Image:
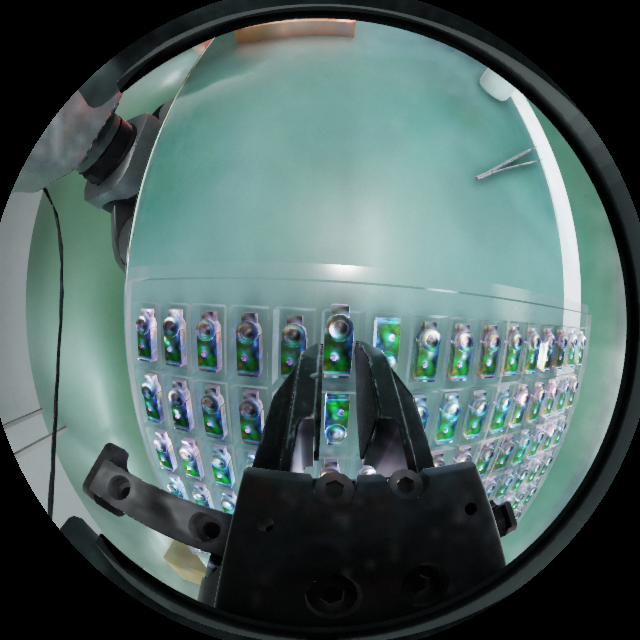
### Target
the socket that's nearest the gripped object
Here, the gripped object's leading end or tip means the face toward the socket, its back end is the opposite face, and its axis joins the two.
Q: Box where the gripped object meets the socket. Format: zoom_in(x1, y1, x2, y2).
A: zoom_in(260, 240, 440, 420)
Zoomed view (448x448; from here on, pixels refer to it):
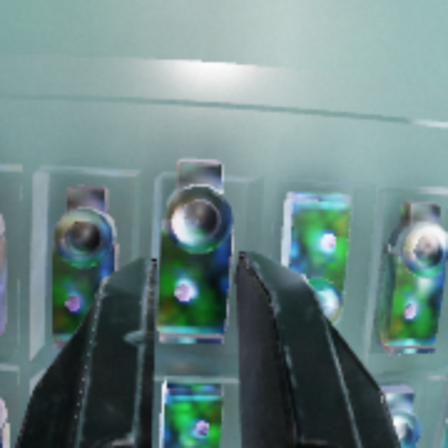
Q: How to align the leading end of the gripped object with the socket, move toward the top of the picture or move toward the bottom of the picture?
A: down
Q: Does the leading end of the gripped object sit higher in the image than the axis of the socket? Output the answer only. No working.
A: yes
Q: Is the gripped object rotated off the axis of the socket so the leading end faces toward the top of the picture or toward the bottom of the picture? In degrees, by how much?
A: 5 deg up
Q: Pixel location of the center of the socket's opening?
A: [204, 276]
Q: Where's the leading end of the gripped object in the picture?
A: [194, 246]
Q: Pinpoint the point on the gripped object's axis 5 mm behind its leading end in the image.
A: [195, 252]
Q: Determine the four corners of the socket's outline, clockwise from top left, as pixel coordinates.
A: [155, 170], [264, 176], [248, 373], [144, 370]
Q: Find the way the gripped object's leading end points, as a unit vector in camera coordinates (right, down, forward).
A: [0.02, -0.15, 0.99]
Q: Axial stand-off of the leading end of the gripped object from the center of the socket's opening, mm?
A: Unclear when looking along the axis: roughly 0 to 7 mm. A side view would settle it.
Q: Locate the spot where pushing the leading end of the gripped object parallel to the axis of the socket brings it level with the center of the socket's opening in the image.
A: [192, 242]
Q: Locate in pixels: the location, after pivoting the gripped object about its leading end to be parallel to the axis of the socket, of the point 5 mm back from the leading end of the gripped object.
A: [196, 250]
